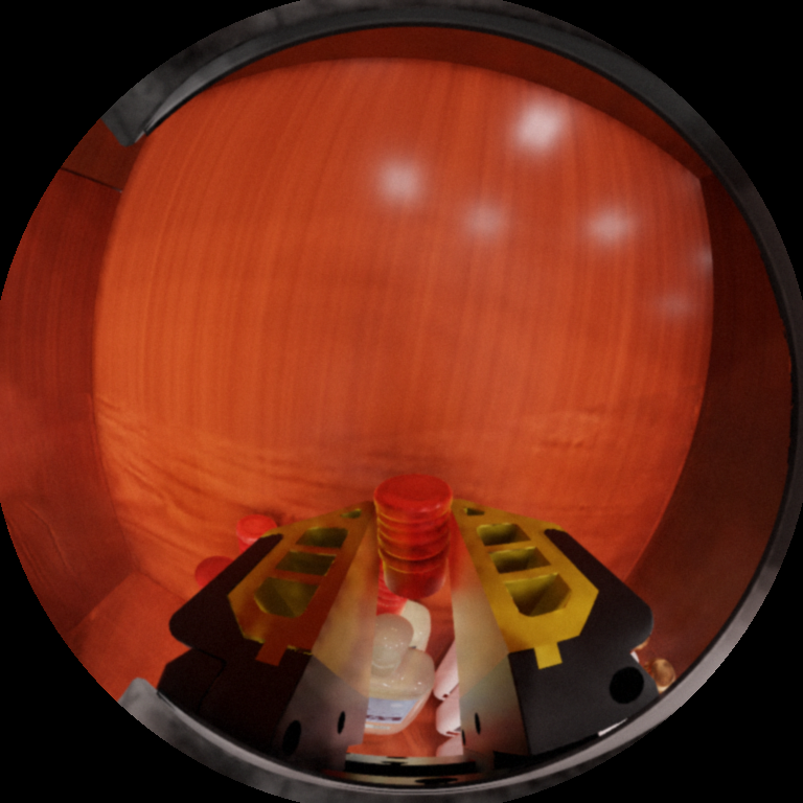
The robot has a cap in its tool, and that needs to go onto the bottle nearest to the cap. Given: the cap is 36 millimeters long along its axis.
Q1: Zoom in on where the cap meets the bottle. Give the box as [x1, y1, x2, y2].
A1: [250, 470, 510, 730]
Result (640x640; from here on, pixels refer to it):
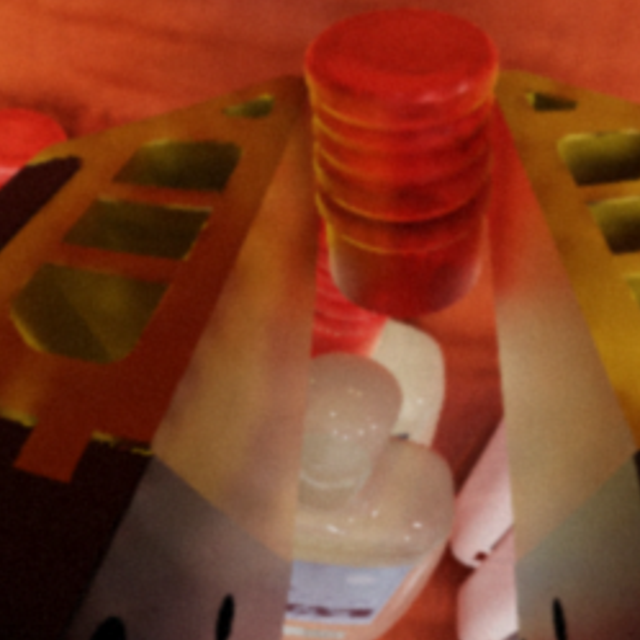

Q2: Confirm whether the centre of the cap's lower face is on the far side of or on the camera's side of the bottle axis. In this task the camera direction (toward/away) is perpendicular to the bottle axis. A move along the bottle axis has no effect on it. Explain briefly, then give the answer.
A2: Bottom at (405, 266), bottle at (347, 393)
Gap along the axis ≈ 31.9 mm
Pushed straight on, it lands at (368, 384)
Its miss has a component of 14.5 px away from the camera
Scale that way ≈ 4.59 px/mm
Offset = 14.5 / 4.59 = 3.2 mm
Answer: Far side

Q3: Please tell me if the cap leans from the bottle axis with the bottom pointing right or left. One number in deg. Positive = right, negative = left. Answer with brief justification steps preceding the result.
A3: Bottom at (405, 266)
30 mm back along its center line: (402, 93)
If it were straight, that would be at (453, 97)
The difference has a component of 51.0 px left
At about 8.38 px/mm, that's 51.0 / 8.38 = 6.1 mm
Its back end leans asin(6.1 / 30) = 12° that way, so its bottom points right
Answer: +12

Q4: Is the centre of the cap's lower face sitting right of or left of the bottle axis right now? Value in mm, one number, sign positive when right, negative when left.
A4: +2.8
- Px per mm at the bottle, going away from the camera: 4.7
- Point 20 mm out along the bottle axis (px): (367, 326)
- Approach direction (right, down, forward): [-0.17, 0.97, 0.20]
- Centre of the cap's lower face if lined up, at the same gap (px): (381, 276)
